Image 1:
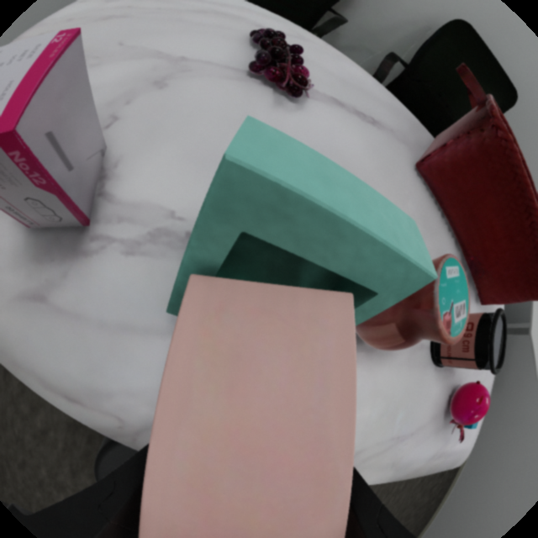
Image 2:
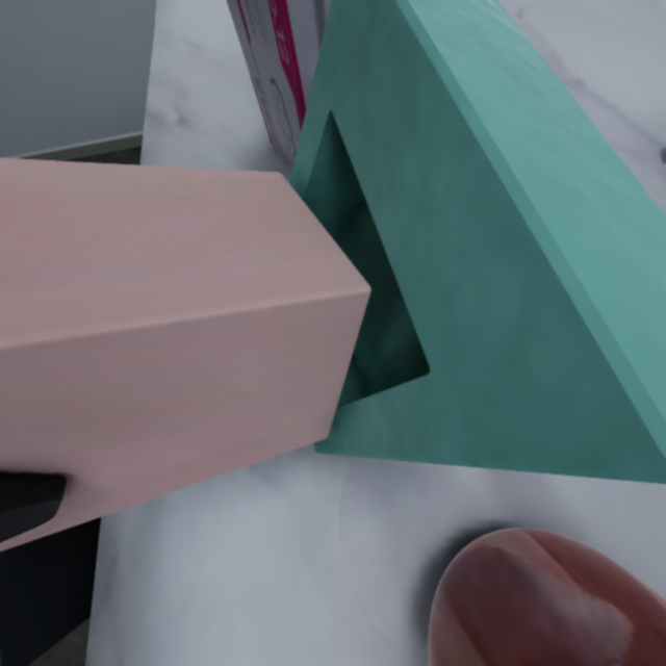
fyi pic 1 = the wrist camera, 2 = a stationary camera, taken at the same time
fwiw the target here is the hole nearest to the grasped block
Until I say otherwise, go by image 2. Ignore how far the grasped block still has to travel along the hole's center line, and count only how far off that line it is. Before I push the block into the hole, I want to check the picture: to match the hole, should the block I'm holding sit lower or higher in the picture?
higher
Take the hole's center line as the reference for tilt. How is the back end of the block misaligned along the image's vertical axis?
Tilted down
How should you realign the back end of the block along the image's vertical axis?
Tilt it up
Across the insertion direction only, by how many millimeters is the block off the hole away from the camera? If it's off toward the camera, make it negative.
+8.5 mm
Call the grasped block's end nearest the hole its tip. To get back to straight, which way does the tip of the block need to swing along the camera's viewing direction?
Away from the camera
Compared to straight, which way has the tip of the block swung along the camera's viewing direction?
Toward the camera
